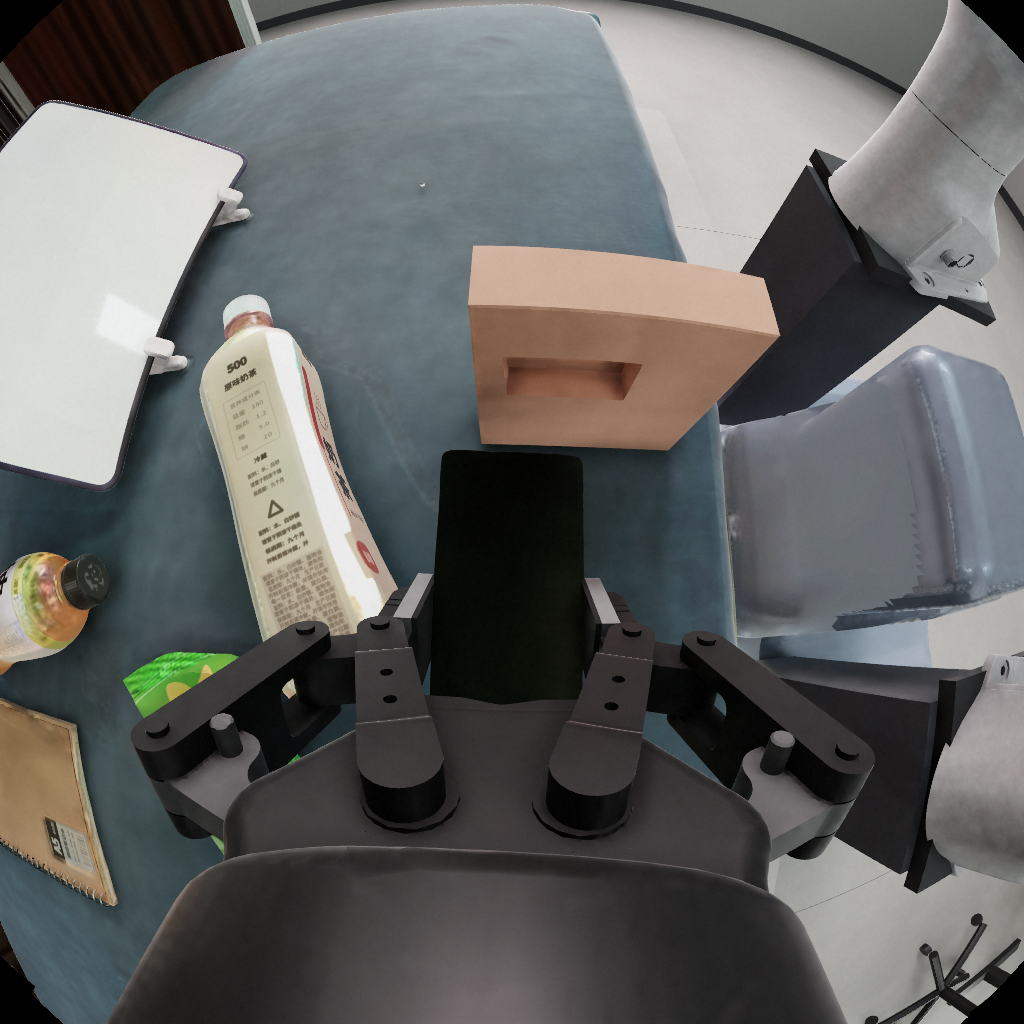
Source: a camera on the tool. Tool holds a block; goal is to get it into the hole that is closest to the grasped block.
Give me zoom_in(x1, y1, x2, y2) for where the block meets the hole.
zoom_in(190, 240, 770, 820)
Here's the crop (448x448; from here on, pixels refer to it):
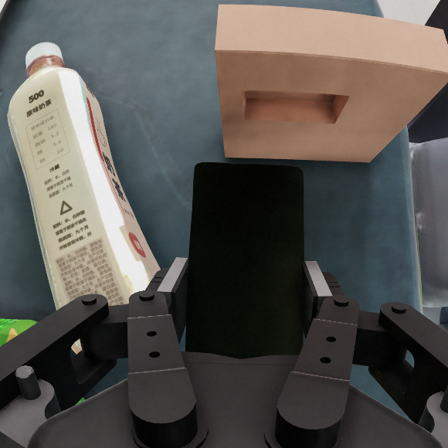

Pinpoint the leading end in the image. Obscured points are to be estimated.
[247, 173]

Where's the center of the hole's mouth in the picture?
[292, 107]

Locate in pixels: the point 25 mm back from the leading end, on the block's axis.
[245, 225]

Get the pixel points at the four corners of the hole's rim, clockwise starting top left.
[241, 89], [350, 95], [334, 124], [241, 119]

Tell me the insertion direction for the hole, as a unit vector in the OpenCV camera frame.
[0.02, -0.98, 0.21]

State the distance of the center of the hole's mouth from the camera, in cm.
18.1 cm

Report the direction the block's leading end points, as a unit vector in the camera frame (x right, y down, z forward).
[0.03, -0.97, 0.25]

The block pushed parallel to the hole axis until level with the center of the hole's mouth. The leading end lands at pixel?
[248, 112]

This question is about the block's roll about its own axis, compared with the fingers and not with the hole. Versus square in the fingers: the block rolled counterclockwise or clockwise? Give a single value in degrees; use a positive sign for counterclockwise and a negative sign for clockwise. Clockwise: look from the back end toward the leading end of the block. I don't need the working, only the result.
-5

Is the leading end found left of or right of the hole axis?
left

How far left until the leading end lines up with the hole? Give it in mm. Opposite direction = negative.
-22

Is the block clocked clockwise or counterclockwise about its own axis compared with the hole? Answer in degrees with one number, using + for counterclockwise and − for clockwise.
-3

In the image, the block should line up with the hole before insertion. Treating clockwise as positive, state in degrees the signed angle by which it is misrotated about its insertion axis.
+3°

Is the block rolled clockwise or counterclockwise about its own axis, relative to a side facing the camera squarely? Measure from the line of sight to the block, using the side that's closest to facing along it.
clockwise

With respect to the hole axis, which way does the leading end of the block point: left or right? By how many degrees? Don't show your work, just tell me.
0 degrees

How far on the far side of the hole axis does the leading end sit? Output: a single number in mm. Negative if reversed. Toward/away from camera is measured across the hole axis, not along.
5

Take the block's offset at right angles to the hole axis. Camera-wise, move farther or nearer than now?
Nearer

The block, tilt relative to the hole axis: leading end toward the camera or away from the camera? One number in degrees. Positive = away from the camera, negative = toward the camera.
2
